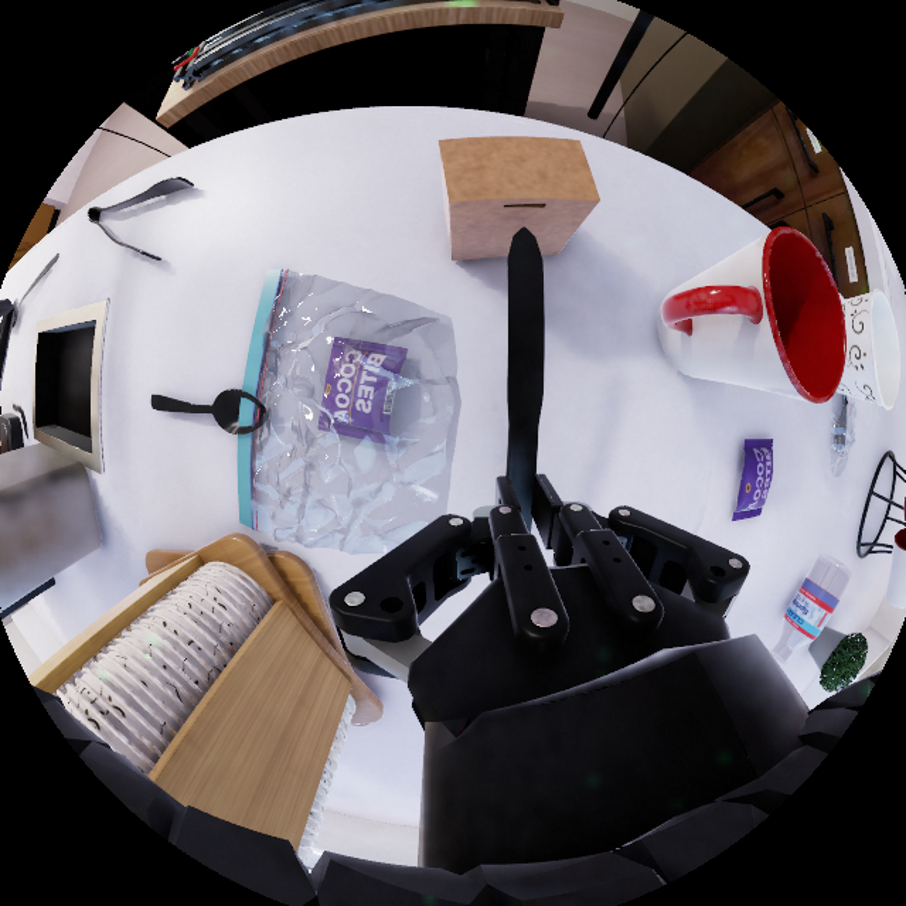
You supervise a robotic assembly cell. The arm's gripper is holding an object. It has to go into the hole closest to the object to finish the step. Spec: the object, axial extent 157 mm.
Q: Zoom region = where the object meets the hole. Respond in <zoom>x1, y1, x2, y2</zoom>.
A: <zoom>440, 170, 640, 370</zoom>
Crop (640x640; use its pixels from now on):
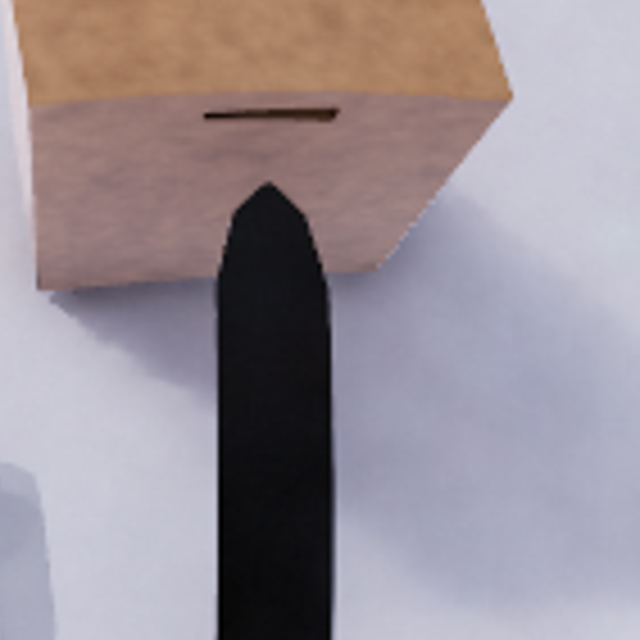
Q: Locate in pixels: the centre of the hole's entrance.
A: [270, 116]
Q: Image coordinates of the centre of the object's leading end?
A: [268, 182]
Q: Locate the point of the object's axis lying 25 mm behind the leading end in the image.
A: [273, 351]
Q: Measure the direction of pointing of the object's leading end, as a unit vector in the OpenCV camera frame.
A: [-0.02, -0.93, -0.36]
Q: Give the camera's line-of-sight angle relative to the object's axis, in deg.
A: 72
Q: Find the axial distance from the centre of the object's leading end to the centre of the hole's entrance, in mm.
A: 11.2
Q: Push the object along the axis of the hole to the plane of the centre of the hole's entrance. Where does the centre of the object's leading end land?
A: [254, 117]
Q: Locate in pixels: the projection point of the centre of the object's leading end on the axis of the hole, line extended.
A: [285, 181]
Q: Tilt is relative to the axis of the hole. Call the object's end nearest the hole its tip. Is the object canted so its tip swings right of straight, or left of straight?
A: Right
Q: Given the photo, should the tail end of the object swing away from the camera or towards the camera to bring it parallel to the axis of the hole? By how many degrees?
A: 7 degrees towards
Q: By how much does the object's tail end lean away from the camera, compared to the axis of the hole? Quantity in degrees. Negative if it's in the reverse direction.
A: 7
